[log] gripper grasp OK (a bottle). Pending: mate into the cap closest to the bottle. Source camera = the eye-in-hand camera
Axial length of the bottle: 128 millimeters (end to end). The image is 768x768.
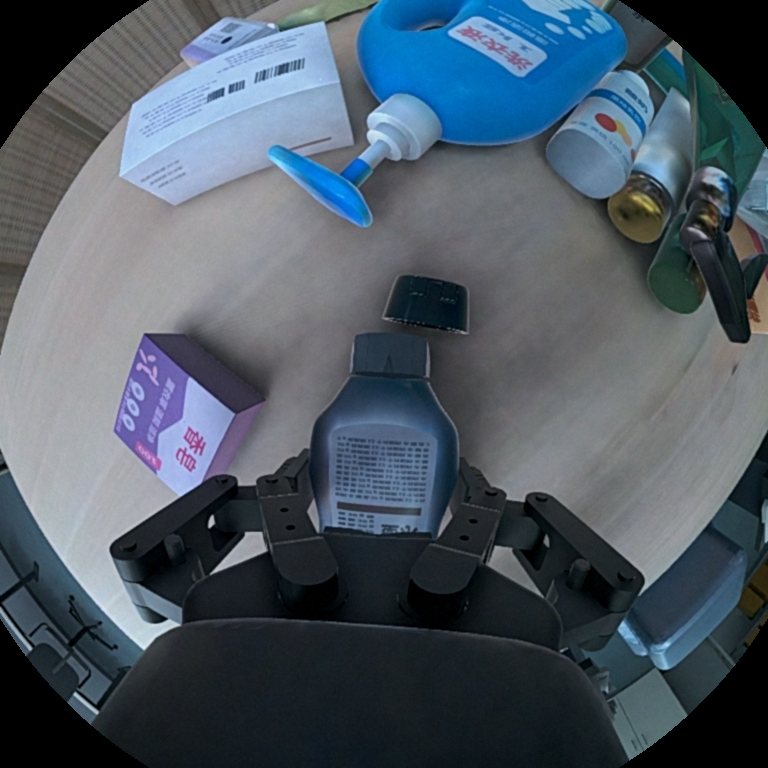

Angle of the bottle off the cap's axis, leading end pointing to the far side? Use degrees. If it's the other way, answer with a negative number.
12
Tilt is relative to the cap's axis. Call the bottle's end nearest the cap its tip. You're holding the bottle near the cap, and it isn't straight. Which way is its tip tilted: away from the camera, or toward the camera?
away
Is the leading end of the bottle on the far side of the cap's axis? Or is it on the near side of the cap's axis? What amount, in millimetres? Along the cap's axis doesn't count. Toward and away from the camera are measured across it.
Hard to tell from this view: somewhere between 20.0 mm to the near side and 10.0 mm to the far side. I'd look again from closer, or from another side.
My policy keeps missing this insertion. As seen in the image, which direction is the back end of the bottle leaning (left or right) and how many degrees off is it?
Right, 7 degrees
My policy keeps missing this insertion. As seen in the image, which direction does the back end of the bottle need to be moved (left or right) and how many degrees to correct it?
Left, 7 degrees
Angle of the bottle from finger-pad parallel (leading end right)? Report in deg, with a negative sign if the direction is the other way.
1
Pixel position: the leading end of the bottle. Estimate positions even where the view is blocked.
(391,340)
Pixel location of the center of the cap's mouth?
(424,325)
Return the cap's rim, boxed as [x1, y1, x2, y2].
[387, 318, 461, 332]
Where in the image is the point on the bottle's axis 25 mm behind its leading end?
(387,395)
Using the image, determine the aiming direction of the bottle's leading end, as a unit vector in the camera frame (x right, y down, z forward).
[0.06, -1.00, 0.05]
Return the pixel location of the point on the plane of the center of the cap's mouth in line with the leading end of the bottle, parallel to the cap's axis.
(394,320)
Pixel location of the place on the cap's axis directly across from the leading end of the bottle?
(421,345)
